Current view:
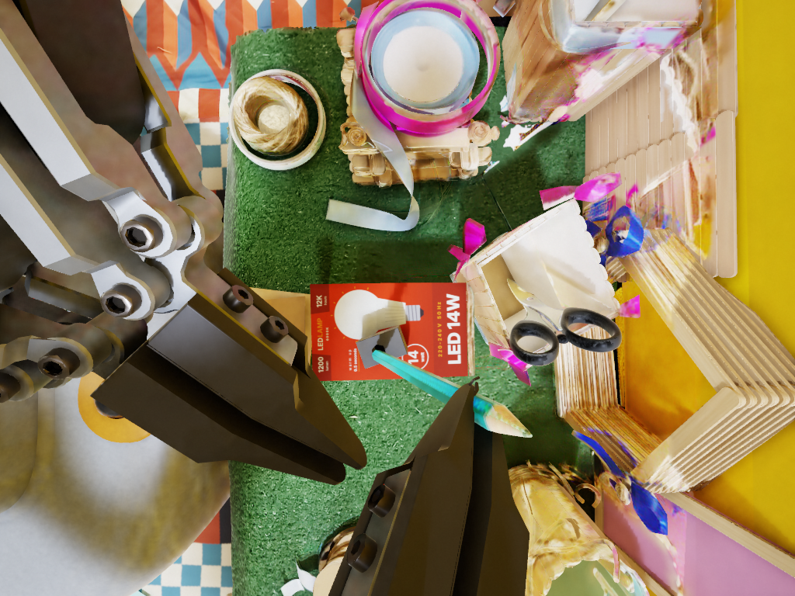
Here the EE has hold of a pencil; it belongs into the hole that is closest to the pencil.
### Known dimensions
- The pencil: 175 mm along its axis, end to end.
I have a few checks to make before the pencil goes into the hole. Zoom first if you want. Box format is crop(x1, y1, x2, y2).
crop(350, 300, 450, 400)
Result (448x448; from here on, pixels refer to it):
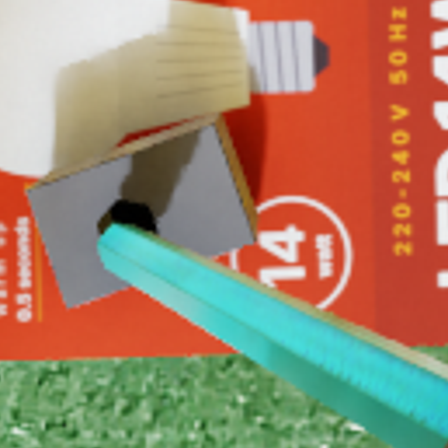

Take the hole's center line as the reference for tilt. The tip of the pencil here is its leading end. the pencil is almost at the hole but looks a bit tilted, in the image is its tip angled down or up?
its tip is angled down.

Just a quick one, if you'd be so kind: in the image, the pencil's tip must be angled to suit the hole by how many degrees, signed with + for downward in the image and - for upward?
-2°

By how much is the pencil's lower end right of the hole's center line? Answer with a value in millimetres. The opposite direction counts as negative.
-0.8

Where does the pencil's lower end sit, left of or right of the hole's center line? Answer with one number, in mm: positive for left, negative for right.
0.8

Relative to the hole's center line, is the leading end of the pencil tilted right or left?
left

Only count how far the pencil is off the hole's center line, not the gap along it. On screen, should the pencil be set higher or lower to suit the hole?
higher
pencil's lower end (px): [121, 246]
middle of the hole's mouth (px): [127, 229]
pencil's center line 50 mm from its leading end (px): [199, 288]
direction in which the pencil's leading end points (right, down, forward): [-0.24, 0.05, 0.97]
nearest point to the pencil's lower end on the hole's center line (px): [126, 232]
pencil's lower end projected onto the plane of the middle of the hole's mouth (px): [122, 244]
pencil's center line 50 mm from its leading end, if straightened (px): [83, 308]
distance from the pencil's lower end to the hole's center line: 2.3 mm
